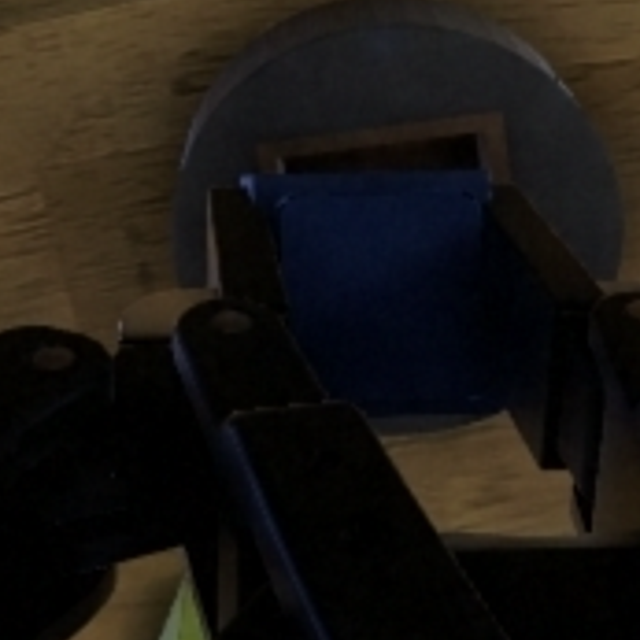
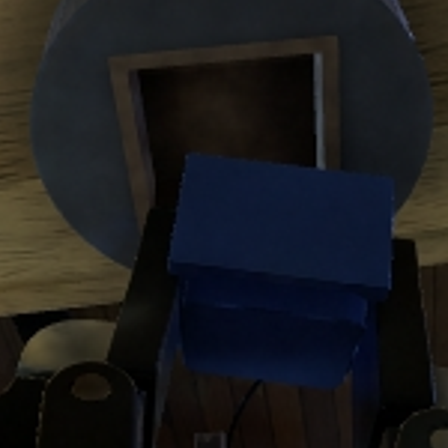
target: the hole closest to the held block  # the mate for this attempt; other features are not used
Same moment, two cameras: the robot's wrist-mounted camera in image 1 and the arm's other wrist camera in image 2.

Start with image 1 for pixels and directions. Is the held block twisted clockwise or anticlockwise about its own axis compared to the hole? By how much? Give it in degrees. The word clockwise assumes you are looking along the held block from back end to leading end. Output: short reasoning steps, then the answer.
Across its leading end, its midline runs from (346, 172) to (355, 391)
Matched to the hole, that would run from (331, 173) to (370, 390)
So it's rolled about 8° clockwise
=> clockwise, 8°

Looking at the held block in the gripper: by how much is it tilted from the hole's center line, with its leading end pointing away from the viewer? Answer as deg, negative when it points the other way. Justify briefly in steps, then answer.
Leading end at (350, 280)
20 mm back along its center line: (378, 293)
If it were straight, that would be at (358, 350)
The difference has a component of 47.5 px toward the viewer
At about 6.95 px/mm, that's 47.5 / 6.95 = 6.8 mm
Its back end leans asin(6.8 / 20) = 20° that way, so its leading end points away from the viewer
=> +20

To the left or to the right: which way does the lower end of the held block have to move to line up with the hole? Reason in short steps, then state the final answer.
Leading end at (350, 280), hole at (393, 240)
Gap along the axis ≈ 19.1 mm
Pushed straight in, it lands at (344, 227)
Its miss has a component of 46.0 px to the left
Scale that way ≈ 6.22 px/mm
Offset = 46.0 / 6.22 = 7.4 mm
=> right

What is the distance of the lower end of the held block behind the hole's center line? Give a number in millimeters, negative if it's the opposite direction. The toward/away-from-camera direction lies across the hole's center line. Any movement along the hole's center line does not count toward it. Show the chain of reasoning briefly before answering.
Image 1: leading end at (350, 280), hole at (393, 240)
Image 2: leading end at (281, 218), hole at (231, 143)
Let g be the gap along the axis, d the offset away from image 1's camera, and s the offset to the right in image 1
s ≈ -7.4 mm
In image 1 it looks 4.7 mm out along the axis: 0.42 g + 0.91 d + 0.04 s = 4.7
In image 2 it looks 12.9 mm out along the axis: 0.54 g - 0.84 d + 0.03 s = 12.9
Solving: g = 19.1 mm, d = -3.3 mm
=> -3.3

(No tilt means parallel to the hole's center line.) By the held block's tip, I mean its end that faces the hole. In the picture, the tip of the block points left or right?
left

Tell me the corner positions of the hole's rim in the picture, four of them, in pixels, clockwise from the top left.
(275, 158), (485, 130), (508, 321), (306, 343)

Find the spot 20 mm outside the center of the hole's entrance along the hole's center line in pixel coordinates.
(405, 298)

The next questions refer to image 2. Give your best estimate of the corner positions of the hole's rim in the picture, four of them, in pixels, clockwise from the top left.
(126, 70), (321, 52), (324, 209), (152, 223)

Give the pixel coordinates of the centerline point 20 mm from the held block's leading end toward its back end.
(269, 327)

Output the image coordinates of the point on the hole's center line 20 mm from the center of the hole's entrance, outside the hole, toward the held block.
(235, 209)

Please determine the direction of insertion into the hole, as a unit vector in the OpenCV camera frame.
[-0.01, -0.62, 0.78]

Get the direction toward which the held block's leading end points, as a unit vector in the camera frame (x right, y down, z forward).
[0.13, -0.86, 0.50]

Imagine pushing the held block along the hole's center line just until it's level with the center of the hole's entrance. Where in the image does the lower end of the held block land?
(273, 155)

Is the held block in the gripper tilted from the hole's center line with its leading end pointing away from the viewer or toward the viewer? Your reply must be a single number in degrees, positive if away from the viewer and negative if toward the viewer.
-20

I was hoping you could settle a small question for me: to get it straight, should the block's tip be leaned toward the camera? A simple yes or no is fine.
No
